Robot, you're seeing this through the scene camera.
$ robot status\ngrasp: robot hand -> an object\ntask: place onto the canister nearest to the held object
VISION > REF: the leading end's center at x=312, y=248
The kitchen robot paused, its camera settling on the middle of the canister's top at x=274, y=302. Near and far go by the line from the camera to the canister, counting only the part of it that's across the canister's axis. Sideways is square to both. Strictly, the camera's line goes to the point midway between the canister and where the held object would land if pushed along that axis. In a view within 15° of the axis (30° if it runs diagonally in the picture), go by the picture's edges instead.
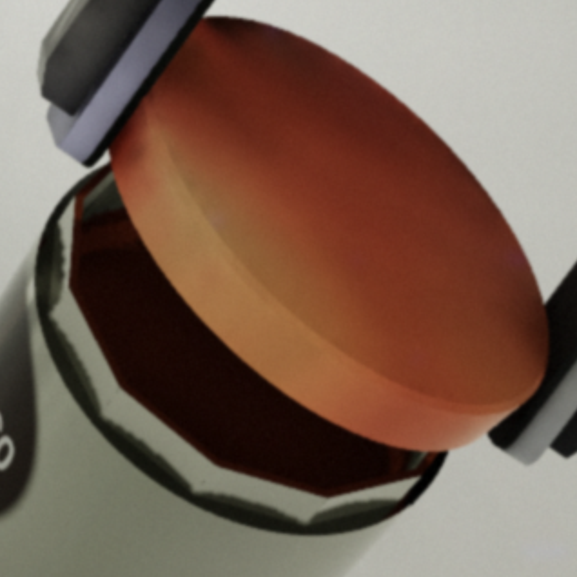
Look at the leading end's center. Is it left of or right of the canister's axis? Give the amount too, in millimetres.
Left, 0.5 mm
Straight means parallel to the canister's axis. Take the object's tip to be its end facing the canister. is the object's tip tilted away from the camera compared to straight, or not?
no
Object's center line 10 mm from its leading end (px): x=354, y=205
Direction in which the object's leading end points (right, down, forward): [-0.58, 0.62, 0.53]
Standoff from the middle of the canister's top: 13.6 mm
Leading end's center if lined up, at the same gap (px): x=313, y=251
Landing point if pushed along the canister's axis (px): x=273, y=299
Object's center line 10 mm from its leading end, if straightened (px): x=342, y=208
